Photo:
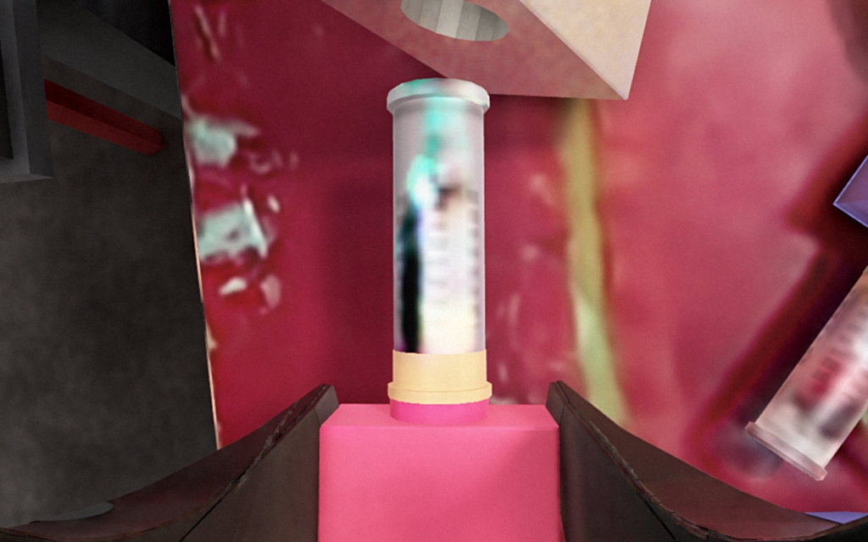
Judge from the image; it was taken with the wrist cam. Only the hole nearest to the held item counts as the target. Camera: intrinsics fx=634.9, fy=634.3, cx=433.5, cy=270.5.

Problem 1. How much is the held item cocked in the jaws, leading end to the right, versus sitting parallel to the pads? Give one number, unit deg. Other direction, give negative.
0
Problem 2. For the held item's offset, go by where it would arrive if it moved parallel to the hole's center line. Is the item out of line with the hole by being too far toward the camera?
No
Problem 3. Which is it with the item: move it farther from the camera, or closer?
Move it closer to the camera, 5.7 mm.
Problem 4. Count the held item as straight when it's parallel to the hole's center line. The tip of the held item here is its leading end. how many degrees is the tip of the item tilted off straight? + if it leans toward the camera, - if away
-5°
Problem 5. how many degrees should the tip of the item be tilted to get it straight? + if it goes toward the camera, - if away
+5°
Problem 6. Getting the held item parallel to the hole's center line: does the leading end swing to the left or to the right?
Right
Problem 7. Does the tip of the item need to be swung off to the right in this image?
Yes.
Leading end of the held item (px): x=437, y=93
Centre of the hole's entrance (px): x=454, y=19
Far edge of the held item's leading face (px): x=435, y=108
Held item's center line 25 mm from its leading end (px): x=438, y=202
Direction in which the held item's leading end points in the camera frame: [-0.01, -1.00, 0.03]
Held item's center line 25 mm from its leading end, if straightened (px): x=413, y=200
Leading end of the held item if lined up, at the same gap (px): x=439, y=87
